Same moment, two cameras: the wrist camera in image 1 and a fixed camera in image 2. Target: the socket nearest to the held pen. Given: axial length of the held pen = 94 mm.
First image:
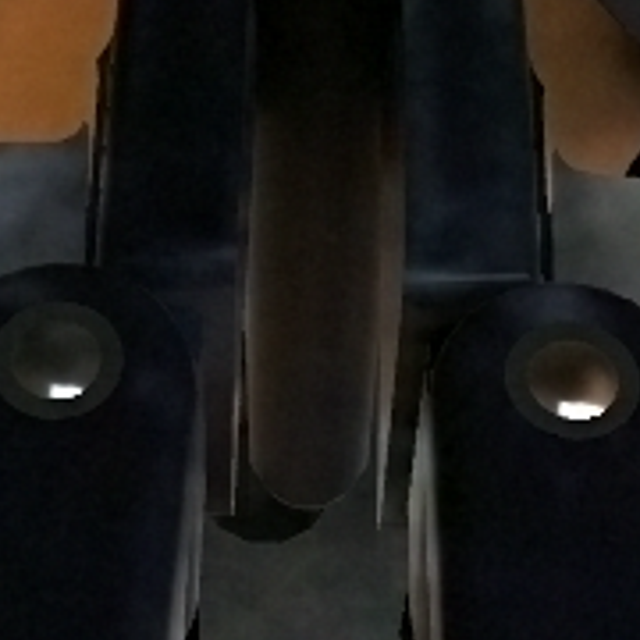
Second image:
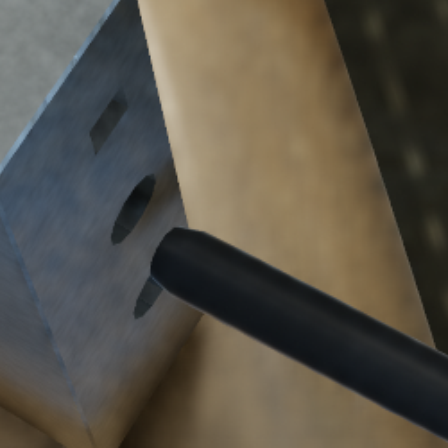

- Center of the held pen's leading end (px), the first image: (308, 465)
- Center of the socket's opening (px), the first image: (265, 485)
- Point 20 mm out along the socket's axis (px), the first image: (266, 377)
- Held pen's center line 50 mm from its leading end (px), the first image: (316, 207)
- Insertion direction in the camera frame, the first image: [-0.04, 0.62, 0.79]
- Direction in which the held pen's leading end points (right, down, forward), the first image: [-0.04, 0.51, 0.86]
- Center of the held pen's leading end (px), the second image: (166, 252)
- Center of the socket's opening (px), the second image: (133, 209)
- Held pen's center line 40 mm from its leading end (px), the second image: (394, 371)
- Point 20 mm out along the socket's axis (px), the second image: (243, 272)
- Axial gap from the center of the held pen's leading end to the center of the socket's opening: 8.9 mm
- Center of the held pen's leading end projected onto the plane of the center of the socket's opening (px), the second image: (117, 224)
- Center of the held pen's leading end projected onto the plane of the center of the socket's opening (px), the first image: (306, 510)
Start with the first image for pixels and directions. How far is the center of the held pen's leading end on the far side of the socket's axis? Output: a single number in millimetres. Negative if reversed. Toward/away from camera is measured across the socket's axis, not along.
-2.6
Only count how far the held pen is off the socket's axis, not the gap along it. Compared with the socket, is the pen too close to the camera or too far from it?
Too close
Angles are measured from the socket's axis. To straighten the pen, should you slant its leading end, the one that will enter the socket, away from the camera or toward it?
toward
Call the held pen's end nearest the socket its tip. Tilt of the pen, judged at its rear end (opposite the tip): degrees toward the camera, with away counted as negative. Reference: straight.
7°
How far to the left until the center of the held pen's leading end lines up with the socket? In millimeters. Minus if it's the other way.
4.1
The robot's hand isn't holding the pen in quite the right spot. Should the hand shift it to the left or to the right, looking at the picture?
It should shift it to the left.
